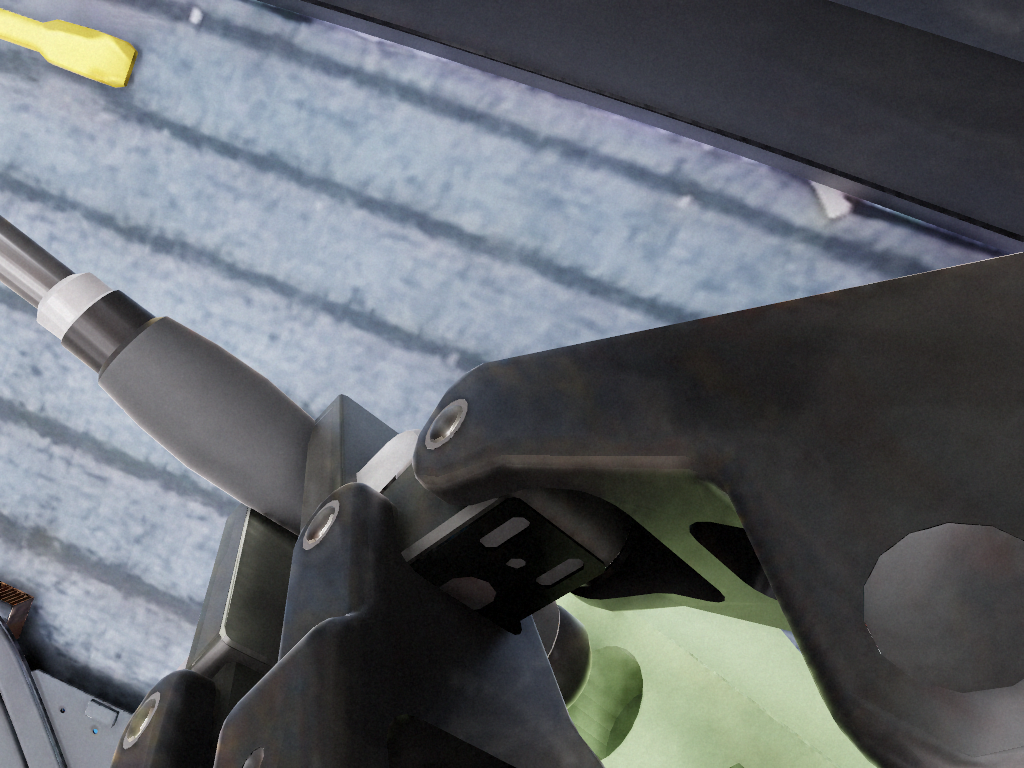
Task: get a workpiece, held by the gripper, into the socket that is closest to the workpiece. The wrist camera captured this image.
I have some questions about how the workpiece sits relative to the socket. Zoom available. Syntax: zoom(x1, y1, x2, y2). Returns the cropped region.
zoom(460, 508, 720, 768)
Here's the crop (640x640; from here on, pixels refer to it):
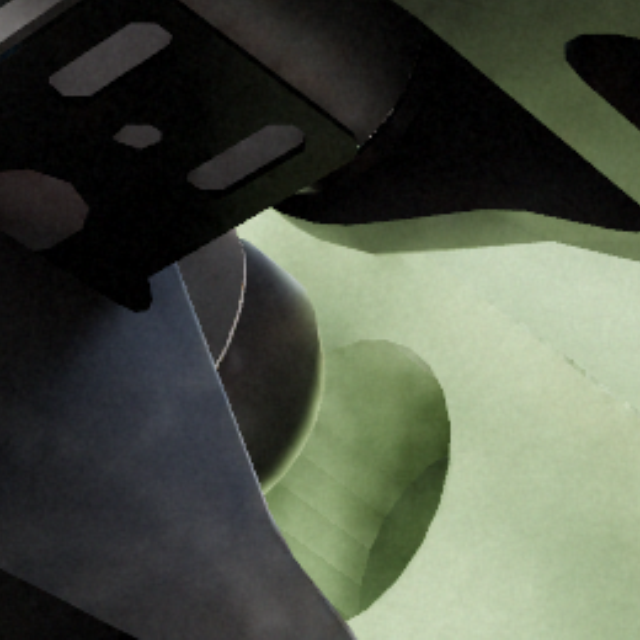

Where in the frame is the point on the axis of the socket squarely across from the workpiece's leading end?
(315, 465)

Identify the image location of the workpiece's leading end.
(264, 423)

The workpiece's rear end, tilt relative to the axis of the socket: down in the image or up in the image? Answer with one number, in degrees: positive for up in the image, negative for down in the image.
0

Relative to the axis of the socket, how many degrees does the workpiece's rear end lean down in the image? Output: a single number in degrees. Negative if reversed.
0

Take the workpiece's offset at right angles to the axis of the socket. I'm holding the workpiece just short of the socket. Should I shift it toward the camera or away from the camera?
I should shift it toward the camera.

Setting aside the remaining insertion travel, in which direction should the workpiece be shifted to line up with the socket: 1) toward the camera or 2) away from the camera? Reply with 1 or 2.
1

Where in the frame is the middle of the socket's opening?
(333, 478)

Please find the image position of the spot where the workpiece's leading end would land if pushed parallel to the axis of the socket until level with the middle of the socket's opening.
(281, 436)

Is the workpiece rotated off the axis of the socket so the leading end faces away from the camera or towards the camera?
Towards

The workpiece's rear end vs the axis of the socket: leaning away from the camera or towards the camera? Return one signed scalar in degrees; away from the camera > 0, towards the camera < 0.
3

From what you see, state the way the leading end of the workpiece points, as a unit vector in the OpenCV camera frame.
[0.71, 0.65, 0.27]

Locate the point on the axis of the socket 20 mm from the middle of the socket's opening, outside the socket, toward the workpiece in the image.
(151, 341)

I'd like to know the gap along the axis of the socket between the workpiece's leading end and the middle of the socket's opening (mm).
2.0 mm

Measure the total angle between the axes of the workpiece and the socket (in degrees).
3°
